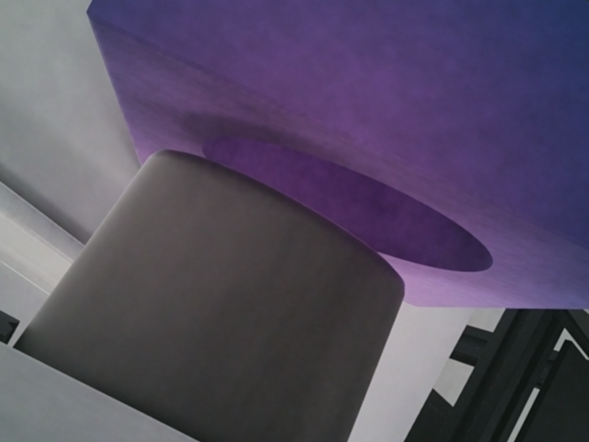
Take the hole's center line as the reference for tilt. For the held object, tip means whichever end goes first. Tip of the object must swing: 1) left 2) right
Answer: 1

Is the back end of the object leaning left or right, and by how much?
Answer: Left, 5.0°

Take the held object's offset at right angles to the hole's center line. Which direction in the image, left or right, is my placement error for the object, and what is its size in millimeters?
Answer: Left, 11.9 mm

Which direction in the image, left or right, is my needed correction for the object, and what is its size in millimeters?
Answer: Right, 11.9 mm

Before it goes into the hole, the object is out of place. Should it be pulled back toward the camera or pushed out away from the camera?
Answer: Pushed out
